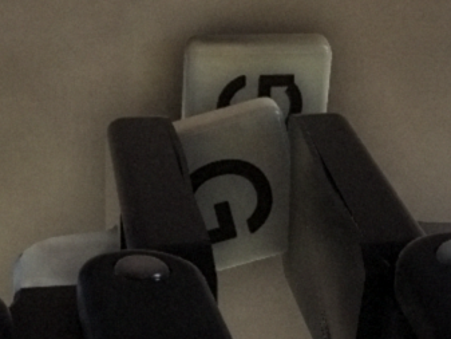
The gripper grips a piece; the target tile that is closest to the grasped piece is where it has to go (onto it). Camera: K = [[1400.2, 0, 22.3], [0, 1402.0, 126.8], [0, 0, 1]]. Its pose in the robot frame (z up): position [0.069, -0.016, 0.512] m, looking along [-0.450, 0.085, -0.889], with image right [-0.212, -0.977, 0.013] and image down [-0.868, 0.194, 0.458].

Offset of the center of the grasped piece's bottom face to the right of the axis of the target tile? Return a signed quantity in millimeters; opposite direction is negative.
-7.9

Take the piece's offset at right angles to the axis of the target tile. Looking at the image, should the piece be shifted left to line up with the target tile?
No
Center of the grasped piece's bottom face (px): (216, 184)
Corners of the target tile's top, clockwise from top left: (187, 46), (335, 44), (322, 173), (182, 175)
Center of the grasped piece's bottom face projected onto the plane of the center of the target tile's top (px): (201, 130)
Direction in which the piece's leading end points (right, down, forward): [-0.03, -0.30, 0.95]
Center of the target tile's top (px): (256, 111)

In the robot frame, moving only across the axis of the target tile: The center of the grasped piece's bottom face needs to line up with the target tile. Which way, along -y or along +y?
-y

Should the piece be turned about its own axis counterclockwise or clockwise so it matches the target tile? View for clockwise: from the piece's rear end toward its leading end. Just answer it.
Clockwise

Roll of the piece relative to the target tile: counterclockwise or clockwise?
Counterclockwise

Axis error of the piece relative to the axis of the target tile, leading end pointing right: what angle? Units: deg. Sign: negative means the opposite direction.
-4

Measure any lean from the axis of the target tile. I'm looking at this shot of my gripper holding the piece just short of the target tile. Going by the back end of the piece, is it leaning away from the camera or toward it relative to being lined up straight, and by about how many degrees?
Toward the camera, 9°

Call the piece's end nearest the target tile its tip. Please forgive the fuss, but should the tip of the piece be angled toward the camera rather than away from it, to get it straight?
Yes
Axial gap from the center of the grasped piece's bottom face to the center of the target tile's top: 14.7 mm

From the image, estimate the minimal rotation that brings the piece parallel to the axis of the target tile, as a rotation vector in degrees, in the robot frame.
[-3, -10, 0]

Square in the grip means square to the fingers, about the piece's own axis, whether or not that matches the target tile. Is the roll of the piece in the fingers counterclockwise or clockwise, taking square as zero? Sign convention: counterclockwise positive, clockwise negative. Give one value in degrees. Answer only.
14

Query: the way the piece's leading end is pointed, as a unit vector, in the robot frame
[-0.17, 0.05, -0.98]
